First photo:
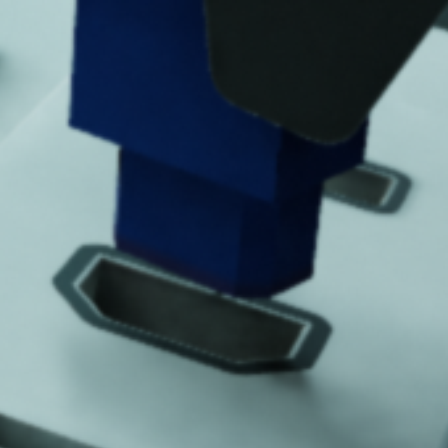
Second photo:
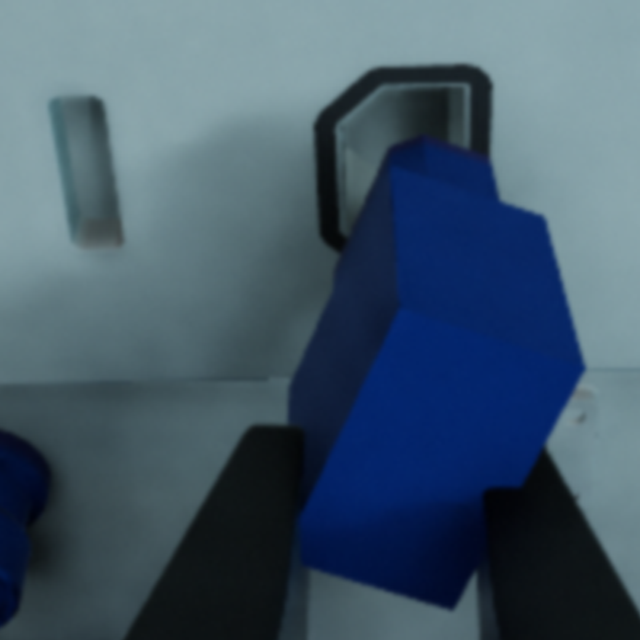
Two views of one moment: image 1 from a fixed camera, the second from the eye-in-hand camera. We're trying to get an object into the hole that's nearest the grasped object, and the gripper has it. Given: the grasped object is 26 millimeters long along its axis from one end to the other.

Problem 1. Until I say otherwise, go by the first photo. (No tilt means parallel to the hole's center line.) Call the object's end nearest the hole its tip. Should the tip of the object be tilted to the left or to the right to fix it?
The tip should be tilted to the left.

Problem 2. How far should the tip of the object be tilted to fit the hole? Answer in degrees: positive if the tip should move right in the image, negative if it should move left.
-8°
